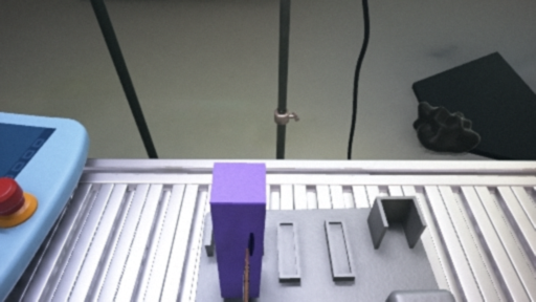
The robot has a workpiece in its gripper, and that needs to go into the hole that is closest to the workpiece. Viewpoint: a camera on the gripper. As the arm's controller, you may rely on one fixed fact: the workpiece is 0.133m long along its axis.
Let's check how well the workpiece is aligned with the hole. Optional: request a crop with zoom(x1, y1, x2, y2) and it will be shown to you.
zoom(190, 182, 310, 302)
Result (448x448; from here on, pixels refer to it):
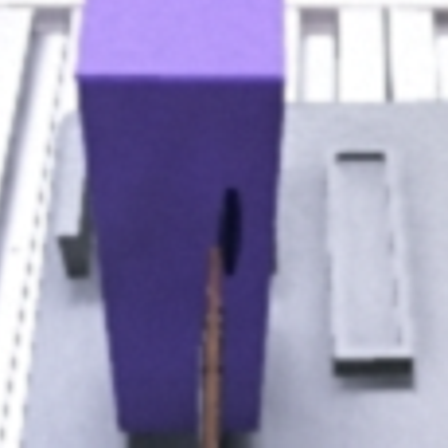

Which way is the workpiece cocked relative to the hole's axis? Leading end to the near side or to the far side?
Far side

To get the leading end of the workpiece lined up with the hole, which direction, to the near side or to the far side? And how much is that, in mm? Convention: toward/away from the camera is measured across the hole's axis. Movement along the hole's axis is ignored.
Far side, 2.8 mm

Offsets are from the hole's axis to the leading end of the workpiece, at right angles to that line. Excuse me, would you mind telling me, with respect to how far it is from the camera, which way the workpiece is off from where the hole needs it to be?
Too near the camera

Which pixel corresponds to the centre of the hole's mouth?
[230, 234]

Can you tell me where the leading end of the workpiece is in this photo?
[214, 319]

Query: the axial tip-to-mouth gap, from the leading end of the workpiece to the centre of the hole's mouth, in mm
16.9 mm

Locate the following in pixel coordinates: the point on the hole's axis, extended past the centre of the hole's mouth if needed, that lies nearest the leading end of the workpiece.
[229, 326]
